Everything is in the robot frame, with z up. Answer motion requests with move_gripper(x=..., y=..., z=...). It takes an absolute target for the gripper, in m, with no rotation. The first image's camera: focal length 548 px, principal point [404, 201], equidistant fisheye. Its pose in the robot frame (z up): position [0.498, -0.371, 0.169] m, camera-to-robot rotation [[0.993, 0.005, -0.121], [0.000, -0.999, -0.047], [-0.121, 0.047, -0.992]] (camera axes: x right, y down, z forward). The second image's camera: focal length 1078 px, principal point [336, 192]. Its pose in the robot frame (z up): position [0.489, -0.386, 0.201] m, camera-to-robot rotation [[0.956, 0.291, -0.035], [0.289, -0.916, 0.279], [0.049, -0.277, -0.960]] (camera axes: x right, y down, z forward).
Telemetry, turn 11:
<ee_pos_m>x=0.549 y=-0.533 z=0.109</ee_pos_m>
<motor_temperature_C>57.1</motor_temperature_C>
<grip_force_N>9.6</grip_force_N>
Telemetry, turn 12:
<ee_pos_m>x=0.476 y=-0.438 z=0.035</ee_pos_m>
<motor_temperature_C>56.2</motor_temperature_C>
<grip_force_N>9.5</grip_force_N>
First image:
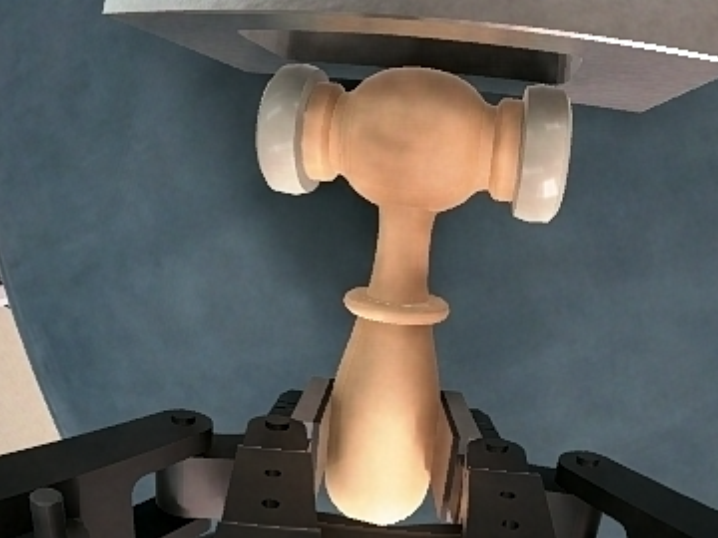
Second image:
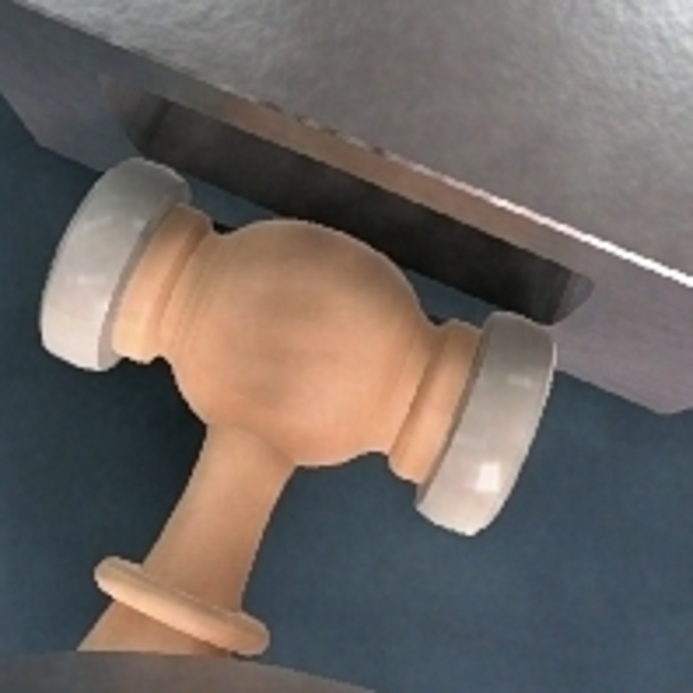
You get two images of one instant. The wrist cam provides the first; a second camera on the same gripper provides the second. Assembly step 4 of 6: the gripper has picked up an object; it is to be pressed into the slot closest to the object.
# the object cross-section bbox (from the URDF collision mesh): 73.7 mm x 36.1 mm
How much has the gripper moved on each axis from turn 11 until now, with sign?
x=-0.073 y=0.095 z=-0.074
